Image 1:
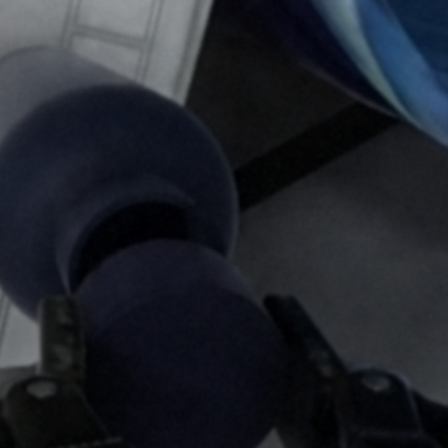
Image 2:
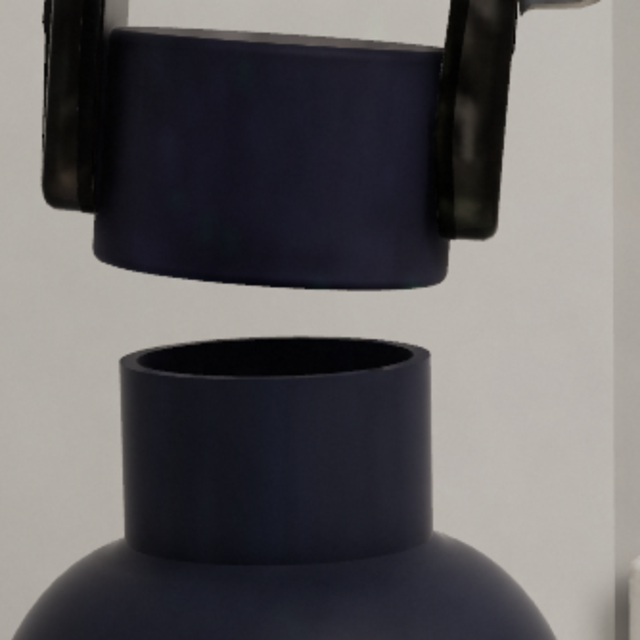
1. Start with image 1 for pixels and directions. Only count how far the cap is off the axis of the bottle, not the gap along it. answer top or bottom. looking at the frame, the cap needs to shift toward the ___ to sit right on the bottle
top
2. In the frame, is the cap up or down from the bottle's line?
It's down from the line in the frame.
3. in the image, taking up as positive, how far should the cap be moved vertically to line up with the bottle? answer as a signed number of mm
+10 mm
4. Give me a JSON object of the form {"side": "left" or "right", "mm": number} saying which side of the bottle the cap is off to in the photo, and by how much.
{"side": "right", "mm": 1}
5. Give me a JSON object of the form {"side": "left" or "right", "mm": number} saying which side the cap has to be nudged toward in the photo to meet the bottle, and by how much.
{"side": "left", "mm": 1}
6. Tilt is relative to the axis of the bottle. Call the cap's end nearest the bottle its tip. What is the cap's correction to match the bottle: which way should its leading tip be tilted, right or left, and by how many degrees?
Left, 5 degrees
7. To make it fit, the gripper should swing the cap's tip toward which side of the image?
Left
